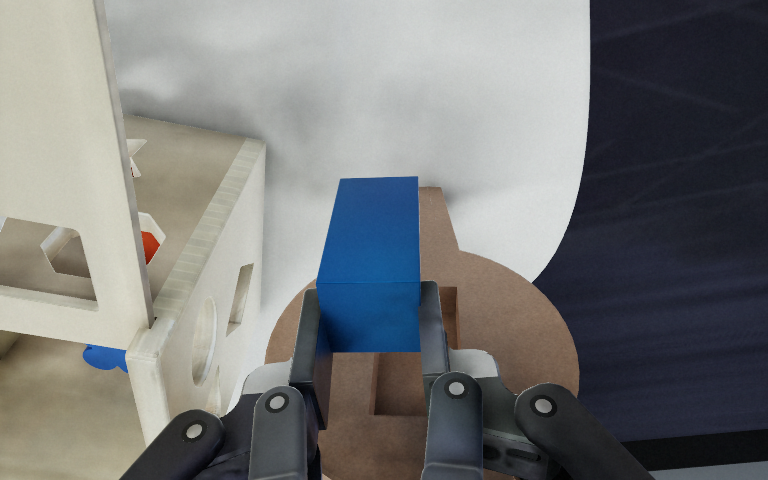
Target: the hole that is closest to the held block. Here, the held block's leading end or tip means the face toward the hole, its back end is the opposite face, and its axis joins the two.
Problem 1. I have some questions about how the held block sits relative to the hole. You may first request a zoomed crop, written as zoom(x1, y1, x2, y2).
zoom(190, 150, 520, 480)
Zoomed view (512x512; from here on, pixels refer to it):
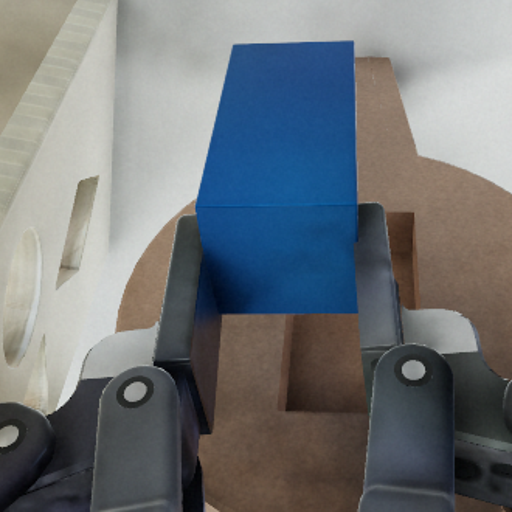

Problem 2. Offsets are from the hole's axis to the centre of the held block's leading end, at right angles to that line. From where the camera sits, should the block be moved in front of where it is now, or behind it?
in front

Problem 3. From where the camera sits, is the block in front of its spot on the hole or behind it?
behind

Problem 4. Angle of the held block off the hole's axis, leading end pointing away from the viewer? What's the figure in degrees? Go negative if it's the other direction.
-3

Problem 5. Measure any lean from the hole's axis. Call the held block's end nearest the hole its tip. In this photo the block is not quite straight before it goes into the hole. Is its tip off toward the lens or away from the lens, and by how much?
Toward the lens, 3°

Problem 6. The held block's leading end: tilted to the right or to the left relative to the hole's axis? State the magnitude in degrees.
0°

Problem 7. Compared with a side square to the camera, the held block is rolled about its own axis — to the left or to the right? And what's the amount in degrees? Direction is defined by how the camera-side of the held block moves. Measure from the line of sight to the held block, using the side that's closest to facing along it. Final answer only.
Left, 6°

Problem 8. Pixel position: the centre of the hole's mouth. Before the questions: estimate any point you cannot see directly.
(353, 299)

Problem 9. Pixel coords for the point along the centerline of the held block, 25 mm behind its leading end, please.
(286, 127)

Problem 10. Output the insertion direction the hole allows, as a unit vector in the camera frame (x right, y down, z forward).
[0.06, 0.77, 0.63]

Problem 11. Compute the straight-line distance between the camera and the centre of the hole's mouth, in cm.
20.0 cm

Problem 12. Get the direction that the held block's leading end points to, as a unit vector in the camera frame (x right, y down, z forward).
[0.06, 0.80, 0.59]

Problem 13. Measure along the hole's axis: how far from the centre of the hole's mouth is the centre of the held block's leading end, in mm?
28.3 mm

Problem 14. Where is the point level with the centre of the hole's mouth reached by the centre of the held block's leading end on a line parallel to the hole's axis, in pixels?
(301, 295)

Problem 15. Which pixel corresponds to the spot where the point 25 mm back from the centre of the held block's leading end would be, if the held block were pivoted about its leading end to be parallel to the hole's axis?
(286, 131)

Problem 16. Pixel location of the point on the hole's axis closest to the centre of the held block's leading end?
(351, 219)
